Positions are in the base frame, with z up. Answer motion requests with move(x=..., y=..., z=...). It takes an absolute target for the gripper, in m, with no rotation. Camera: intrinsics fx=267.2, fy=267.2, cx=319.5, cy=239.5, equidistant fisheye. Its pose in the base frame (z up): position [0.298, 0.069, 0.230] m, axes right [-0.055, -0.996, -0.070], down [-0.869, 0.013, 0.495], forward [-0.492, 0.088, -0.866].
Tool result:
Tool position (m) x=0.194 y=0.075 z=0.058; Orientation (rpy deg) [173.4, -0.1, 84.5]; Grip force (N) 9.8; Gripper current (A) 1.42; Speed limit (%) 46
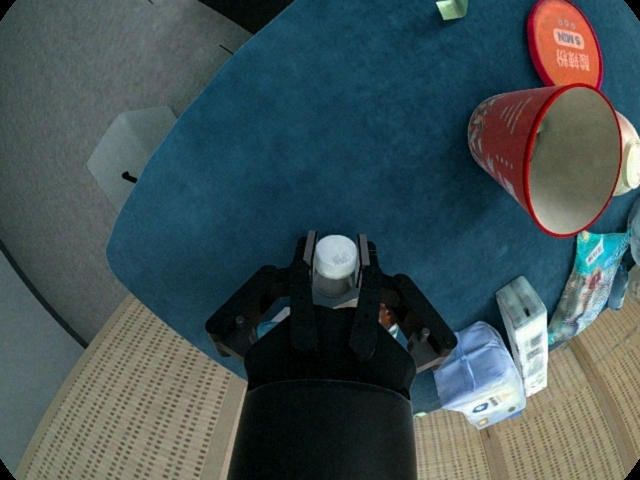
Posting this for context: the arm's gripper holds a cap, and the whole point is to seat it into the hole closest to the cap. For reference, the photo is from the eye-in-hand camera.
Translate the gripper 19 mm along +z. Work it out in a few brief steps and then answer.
Now at x=0.194 y=0.075 z=0.058
Move by x=0.000 y=0.000 z=0.019
x: 0.194 + 0.000 = 0.194
y: 0.075 + 0.000 = 0.075
z: 0.058 + 0.019 = 0.077
Answer: move(x=0.194, y=0.075, z=0.077)
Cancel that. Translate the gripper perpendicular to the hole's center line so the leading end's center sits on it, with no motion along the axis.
move(x=0.194, y=0.075, z=0.058)
